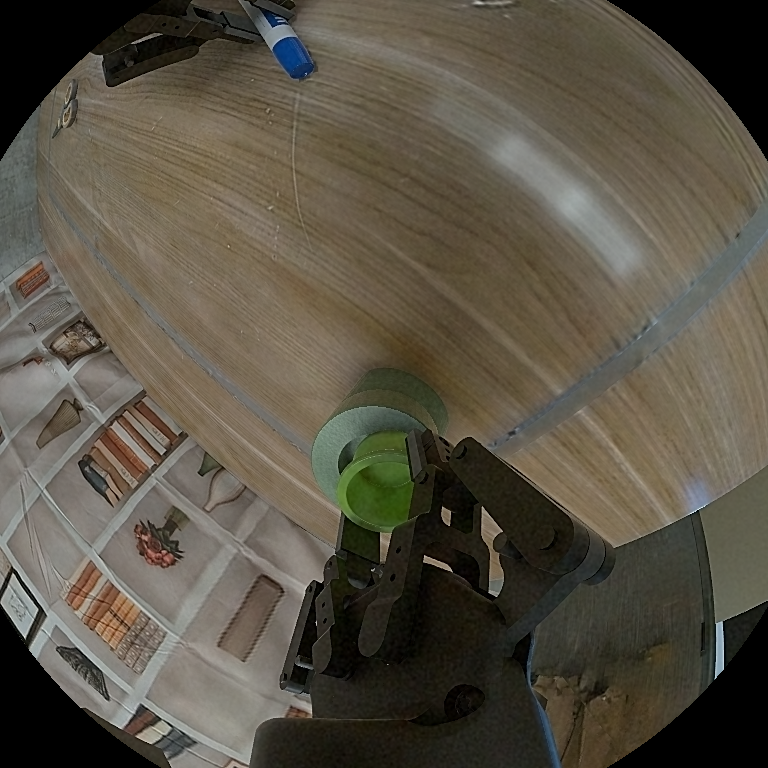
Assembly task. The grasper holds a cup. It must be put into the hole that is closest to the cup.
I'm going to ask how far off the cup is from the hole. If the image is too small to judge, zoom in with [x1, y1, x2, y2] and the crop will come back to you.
[310, 340, 510, 540]
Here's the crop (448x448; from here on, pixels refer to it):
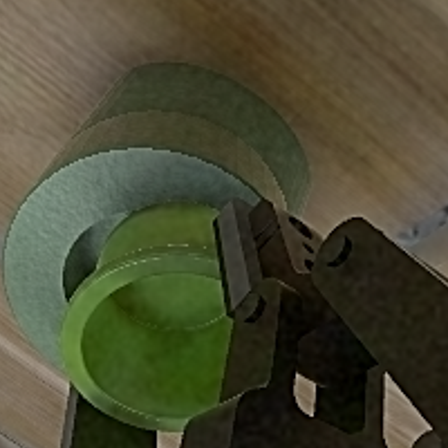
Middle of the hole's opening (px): (146, 288)
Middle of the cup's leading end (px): (177, 268)
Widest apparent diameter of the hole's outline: 171 px
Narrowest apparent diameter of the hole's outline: 145 px
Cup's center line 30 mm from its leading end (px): (177, 339)
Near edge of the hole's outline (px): (161, 212)
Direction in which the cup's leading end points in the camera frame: [0.01, -0.32, 0.95]
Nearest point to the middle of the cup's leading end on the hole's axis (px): (144, 297)
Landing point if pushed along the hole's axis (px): (178, 259)

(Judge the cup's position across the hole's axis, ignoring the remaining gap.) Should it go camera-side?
No.

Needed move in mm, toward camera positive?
-10.9 mm

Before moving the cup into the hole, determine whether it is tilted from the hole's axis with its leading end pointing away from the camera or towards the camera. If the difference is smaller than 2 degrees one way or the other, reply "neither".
Towards

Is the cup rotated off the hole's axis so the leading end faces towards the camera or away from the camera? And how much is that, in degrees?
Towards, 3 degrees

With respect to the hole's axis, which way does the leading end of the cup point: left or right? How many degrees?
Left, 5 degrees
